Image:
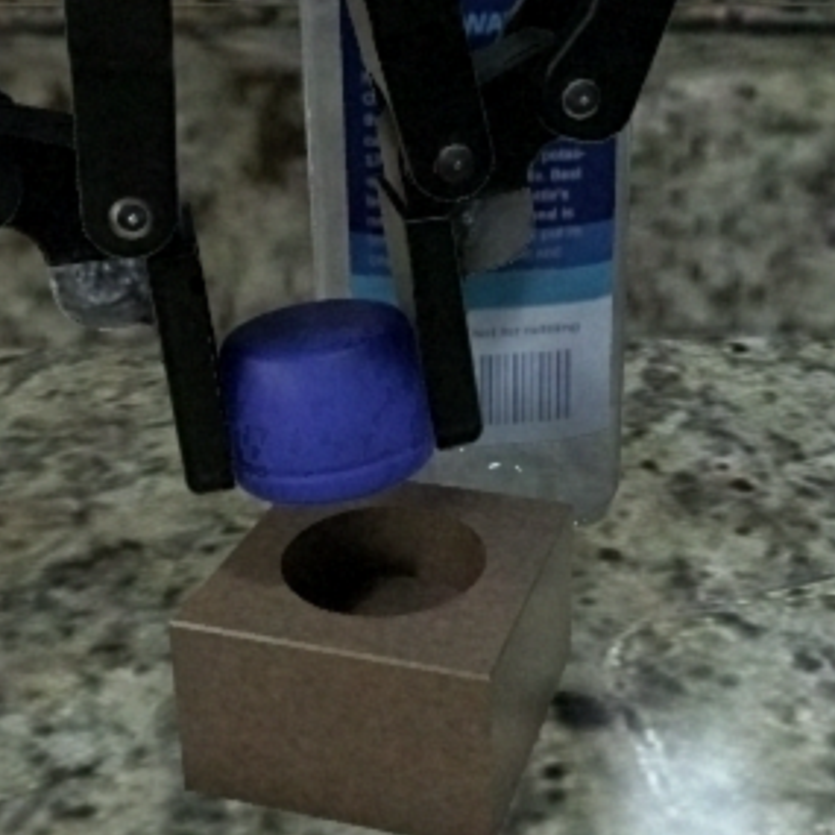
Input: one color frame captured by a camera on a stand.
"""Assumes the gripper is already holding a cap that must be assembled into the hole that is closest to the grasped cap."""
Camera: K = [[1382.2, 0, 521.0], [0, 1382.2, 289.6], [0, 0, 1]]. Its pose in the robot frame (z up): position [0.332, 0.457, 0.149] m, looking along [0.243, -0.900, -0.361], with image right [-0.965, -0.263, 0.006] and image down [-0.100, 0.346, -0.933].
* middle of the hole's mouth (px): (384, 557)
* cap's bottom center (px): (337, 466)
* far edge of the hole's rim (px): (380, 506)
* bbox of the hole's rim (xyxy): [280, 505, 486, 617]
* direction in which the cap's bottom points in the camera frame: [0.10, 0.95, 0.30]
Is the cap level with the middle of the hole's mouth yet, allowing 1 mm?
no
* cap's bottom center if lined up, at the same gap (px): (380, 453)
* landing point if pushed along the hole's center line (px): (342, 572)
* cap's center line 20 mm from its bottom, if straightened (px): (331, 344)
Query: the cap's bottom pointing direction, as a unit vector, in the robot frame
[-0.12, 0.03, -0.99]
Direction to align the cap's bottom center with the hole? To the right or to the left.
right
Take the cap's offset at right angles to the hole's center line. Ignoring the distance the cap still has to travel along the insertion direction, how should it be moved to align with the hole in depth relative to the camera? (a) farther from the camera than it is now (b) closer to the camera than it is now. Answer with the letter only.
a
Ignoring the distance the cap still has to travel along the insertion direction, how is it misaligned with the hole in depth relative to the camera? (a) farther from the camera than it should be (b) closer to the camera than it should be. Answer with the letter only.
b
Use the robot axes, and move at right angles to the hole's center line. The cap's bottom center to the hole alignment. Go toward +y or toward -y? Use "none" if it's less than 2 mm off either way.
-y
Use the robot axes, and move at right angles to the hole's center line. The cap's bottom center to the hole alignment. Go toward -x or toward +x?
-x
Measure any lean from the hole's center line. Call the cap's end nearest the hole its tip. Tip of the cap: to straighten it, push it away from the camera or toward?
Away
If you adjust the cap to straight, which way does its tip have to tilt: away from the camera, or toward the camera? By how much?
Away from the camera, 4.1 degrees
